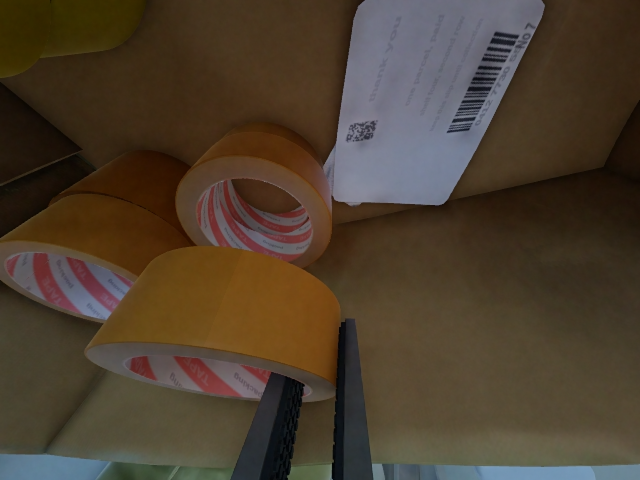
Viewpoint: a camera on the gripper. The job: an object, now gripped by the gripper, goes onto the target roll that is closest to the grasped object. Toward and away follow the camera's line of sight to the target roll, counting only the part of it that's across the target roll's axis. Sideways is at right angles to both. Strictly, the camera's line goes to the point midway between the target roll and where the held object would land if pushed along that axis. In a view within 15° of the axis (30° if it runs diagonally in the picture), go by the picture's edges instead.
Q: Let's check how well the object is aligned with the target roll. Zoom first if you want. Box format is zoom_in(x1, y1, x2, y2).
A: zoom_in(90, 70, 460, 440)
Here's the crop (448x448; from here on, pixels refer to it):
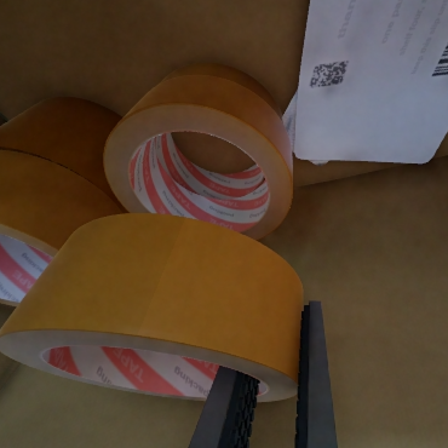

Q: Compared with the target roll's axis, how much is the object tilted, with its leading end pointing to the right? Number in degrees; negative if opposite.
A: 1

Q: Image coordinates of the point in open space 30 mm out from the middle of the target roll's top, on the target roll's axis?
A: (187, 234)

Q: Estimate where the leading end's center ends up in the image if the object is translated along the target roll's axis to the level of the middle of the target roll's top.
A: (213, 207)

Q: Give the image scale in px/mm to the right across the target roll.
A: 1.9

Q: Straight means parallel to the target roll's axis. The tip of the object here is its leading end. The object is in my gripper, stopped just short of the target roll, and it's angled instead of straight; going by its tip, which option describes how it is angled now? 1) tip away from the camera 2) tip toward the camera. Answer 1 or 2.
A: 2

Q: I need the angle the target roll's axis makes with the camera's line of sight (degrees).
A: 44

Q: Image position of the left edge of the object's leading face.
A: (68, 257)

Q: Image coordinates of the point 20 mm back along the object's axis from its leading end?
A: (176, 333)

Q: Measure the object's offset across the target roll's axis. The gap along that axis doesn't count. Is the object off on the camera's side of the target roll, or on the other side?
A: the other side

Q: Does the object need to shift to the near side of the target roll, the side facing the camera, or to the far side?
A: near

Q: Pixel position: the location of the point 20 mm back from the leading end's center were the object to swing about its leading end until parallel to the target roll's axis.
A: (178, 332)

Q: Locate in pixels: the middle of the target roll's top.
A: (201, 192)

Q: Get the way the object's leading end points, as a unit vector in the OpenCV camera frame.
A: [0.07, -0.73, 0.68]

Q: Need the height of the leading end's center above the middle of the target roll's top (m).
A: 0.051

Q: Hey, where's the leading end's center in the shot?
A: (191, 286)
